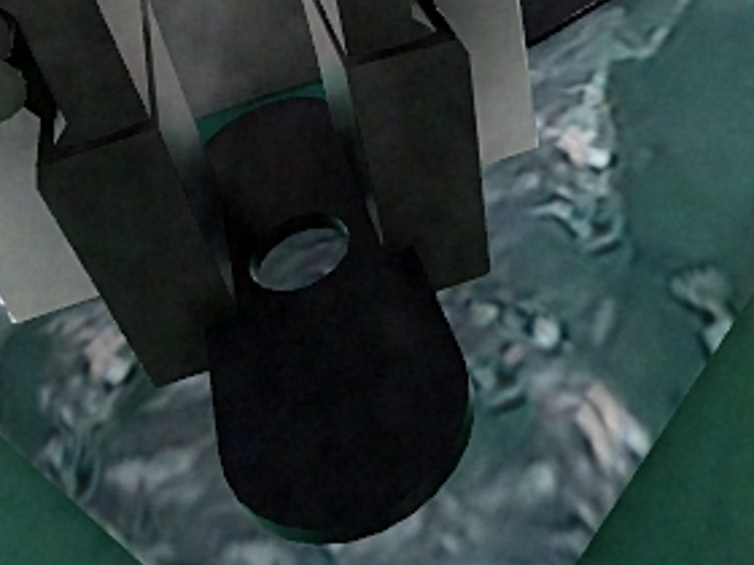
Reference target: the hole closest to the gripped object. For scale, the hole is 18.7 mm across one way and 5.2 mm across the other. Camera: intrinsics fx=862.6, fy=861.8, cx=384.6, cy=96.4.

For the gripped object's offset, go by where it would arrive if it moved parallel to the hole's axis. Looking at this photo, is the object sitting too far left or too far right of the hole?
It's sitting too far left.
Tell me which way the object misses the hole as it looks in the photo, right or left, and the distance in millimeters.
Left, 1 millimeter
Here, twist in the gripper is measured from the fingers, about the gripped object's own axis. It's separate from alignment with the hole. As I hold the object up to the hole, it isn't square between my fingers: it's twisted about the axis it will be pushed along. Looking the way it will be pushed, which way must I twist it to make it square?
Clockwise
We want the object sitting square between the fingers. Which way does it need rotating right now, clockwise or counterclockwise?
It needs rotating clockwise, by 6°.
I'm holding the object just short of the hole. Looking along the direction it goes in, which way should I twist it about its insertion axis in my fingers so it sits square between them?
Clockwise
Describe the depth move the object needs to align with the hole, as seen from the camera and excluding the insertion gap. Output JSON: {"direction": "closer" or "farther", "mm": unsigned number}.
{"direction": "farther", "mm": 2}
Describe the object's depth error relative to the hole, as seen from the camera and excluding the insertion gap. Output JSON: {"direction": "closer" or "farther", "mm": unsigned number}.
{"direction": "closer", "mm": 2}
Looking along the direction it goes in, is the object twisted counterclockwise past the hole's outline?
Yes.
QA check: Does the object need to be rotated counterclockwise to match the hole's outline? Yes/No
No
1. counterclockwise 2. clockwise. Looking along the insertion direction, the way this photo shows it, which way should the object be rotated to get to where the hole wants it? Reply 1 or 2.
2
